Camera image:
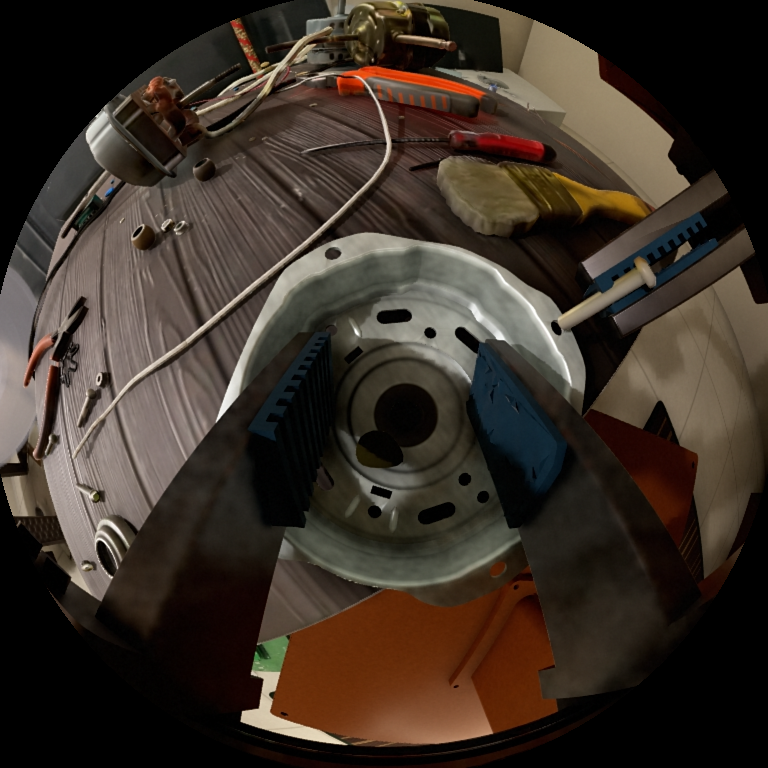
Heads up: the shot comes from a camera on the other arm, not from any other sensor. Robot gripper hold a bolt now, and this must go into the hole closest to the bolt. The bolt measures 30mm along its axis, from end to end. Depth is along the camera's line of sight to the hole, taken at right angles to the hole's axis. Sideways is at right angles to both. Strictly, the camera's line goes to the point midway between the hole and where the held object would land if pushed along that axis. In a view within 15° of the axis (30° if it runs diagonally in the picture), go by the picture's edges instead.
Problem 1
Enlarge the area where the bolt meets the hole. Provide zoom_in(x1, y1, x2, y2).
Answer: zoom_in(530, 250, 640, 360)
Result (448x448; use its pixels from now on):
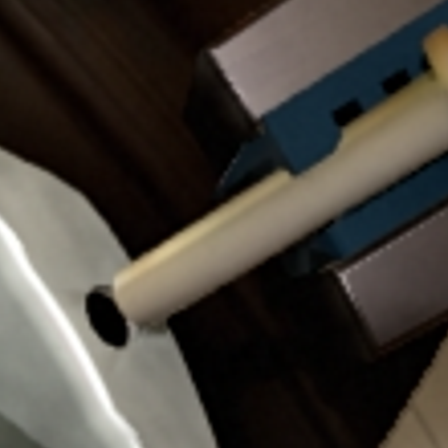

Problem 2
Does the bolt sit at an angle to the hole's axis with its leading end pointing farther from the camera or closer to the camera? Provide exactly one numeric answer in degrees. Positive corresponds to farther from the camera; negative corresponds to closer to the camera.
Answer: -20
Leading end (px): [126, 304]
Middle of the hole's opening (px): [112, 316]
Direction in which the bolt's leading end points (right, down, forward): [-0.33, 0.30, 0.90]
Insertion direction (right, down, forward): [0.00, 0.20, 0.98]
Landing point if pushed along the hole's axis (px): [111, 314]
